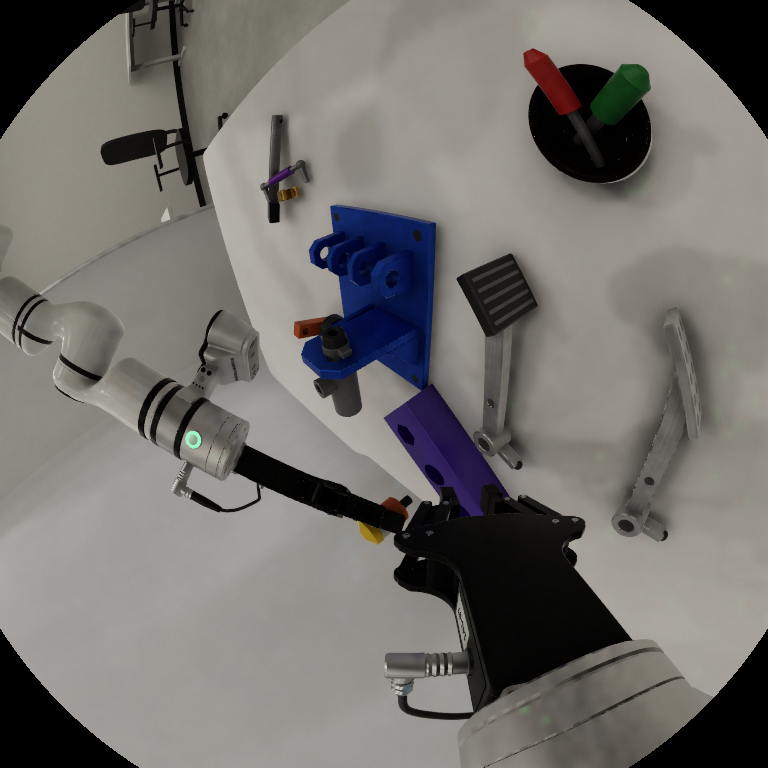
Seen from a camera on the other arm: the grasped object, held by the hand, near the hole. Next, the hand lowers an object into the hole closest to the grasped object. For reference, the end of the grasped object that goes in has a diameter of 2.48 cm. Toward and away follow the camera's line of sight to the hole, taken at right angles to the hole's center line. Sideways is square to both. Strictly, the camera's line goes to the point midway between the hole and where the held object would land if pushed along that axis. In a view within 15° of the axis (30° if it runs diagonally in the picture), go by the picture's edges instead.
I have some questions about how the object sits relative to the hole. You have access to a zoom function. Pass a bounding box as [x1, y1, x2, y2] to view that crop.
[350, 420, 470, 540]
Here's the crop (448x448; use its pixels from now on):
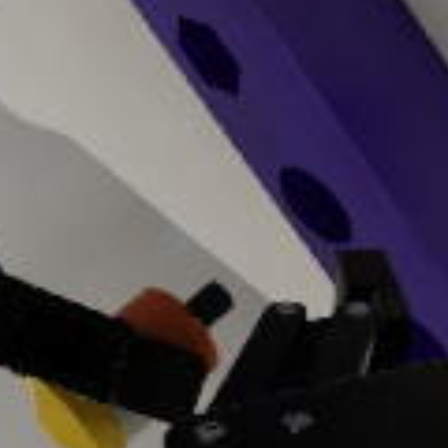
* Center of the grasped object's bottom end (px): x=223, y=293
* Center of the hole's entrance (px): x=314, y=206
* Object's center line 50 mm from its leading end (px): x=70, y=417
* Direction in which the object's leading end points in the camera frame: [0.75, -0.47, 0.46]
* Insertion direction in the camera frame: [0.75, -0.48, 0.46]
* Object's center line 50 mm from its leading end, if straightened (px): x=71, y=418
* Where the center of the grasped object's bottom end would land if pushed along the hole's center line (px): x=310, y=217
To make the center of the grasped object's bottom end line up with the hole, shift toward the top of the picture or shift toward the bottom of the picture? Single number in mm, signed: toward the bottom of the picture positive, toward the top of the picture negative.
-1
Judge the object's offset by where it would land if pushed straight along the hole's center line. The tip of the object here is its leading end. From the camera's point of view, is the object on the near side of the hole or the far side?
The far side.
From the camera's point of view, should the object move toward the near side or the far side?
Toward the near side.
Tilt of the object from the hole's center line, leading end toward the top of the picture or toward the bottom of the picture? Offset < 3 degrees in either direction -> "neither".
neither
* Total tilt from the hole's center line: 0 degrees
